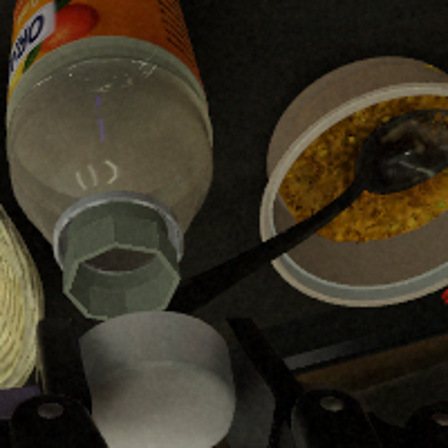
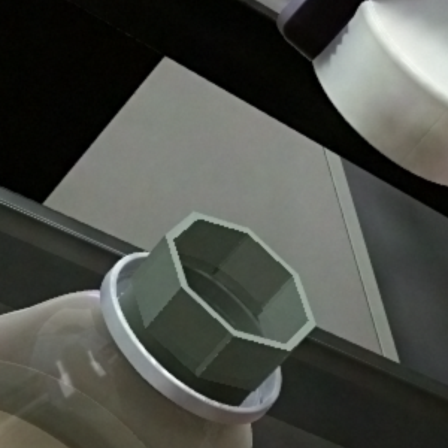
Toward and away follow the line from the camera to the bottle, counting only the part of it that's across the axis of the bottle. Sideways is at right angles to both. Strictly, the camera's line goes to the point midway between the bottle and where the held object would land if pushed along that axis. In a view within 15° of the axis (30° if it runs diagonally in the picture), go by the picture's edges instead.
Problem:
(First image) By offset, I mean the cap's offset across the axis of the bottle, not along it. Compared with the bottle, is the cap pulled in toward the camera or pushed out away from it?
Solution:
Pulled in
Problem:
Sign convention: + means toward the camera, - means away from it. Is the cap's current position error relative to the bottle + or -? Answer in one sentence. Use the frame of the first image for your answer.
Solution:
The error is +.
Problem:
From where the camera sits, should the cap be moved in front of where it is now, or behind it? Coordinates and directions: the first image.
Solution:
behind
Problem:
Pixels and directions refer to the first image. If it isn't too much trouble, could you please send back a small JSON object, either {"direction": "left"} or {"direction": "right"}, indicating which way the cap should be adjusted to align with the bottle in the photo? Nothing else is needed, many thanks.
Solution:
{"direction": "left"}
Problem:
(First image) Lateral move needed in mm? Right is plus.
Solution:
-3.8 mm
